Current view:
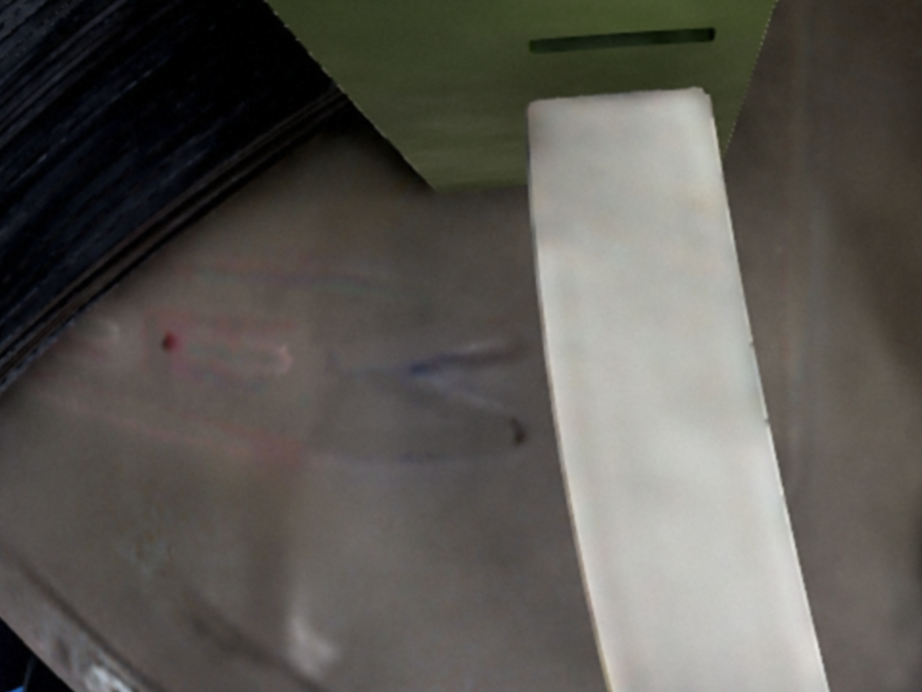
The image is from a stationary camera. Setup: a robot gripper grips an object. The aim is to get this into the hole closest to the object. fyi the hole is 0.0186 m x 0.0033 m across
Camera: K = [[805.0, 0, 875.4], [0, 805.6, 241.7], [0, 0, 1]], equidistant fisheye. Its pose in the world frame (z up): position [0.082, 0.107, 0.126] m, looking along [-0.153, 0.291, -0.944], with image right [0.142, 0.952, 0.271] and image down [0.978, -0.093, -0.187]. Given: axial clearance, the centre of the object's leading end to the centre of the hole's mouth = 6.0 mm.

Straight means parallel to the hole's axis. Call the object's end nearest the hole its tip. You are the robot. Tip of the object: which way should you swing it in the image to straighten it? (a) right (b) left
a

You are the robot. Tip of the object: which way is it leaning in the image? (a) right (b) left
b

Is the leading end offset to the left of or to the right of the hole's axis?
left

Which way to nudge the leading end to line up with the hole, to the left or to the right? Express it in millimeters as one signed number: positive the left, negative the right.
-0.8

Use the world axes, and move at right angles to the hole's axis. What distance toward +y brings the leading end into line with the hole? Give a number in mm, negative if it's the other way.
0.8

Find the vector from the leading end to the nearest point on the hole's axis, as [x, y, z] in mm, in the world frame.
[0.0, 0.8, -0.2]

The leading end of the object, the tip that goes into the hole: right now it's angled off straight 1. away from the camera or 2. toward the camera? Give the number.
1

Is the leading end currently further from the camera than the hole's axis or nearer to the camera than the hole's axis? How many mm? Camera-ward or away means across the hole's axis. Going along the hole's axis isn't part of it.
nearer, 0.2 mm

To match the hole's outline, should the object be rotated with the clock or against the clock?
against

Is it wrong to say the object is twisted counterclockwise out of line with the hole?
Yes

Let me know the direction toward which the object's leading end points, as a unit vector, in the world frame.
[-0.99, -0.04, -0.14]
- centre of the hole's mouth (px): (621, 40)
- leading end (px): (616, 97)
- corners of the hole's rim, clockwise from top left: (526, 40), (716, 27), (713, 41), (530, 54)
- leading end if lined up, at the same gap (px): (624, 97)
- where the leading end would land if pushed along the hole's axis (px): (613, 39)
